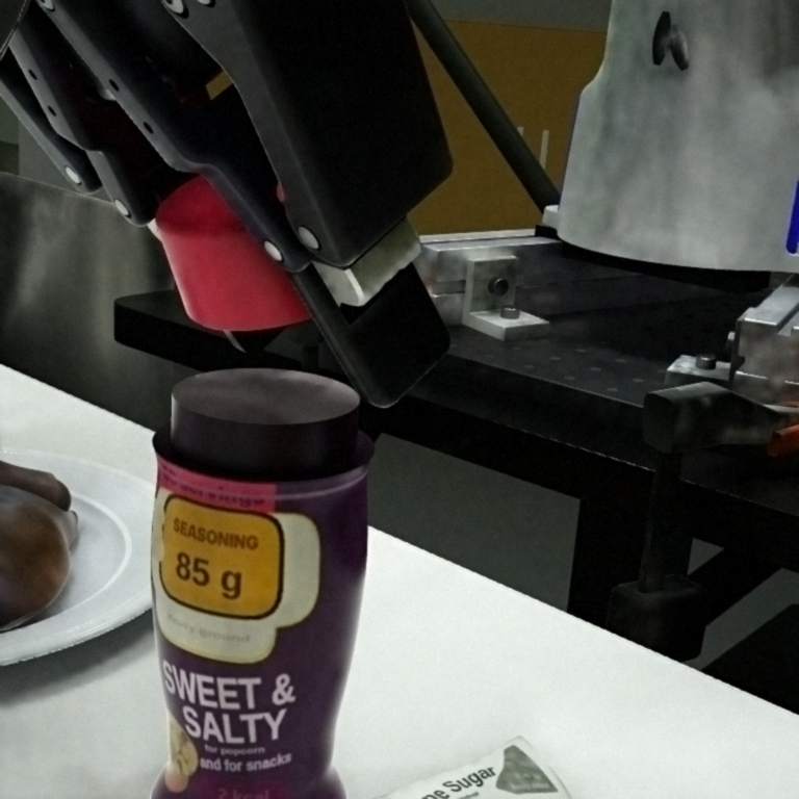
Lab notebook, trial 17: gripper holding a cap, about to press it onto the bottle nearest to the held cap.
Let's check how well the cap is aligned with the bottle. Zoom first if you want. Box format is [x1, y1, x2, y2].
[60, 100, 510, 550]
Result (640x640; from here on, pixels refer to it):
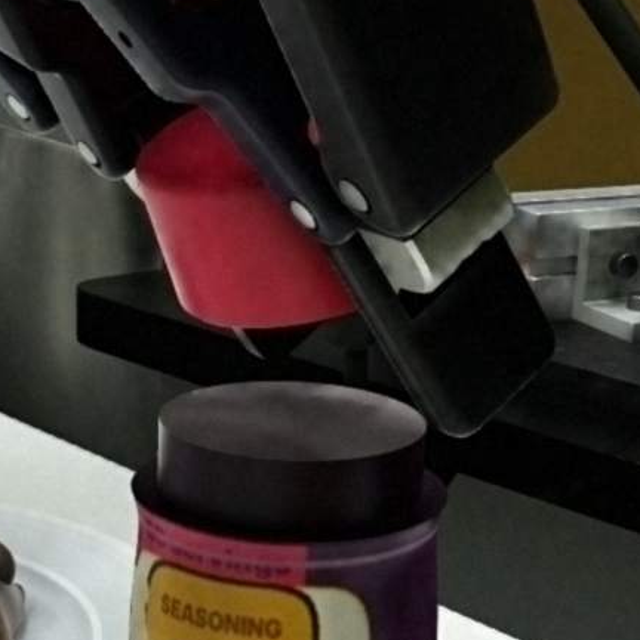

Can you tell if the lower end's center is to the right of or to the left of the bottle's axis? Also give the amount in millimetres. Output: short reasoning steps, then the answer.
Lower end at (339, 249), bottle at (293, 418)
Gap along the axis ≈ 29.6 mm
Pushed straight on, it lands at (330, 437)
Its miss has a component of 37.4 px right
Scale that way ≈ 6.44 px/mm
Offset = 37.4 / 6.44 = 5.8 mm
Answer: Right, 5.8 mm

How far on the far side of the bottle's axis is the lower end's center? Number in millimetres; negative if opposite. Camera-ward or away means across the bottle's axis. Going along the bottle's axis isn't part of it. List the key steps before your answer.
Lower end at (339, 249), bottle at (293, 418)
Gap along the axis ≈ 29.6 mm
Pushed straight on, it lands at (330, 437)
Its miss has a component of 18.0 px to the near side
Scale that way ≈ 1.92 px/mm
Offset = 18.0 / 1.92 = 9.4 mm
Answer: -9.4

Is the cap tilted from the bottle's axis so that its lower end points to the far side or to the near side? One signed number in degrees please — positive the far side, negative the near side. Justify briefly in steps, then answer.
If it were straight, the cap would be seen about 78° from end-on
It's seen about 69° from end-on
Its top leans 78 - 69 = 9° to the near side, so its lower end points to the far side
Answer: 9

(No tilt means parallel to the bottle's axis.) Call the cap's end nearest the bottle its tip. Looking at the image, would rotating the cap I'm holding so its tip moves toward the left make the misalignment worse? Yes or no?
No

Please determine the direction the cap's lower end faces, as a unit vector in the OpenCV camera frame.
[0.25, 0.85, 0.46]

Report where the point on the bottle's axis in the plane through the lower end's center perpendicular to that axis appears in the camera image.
(301, 234)
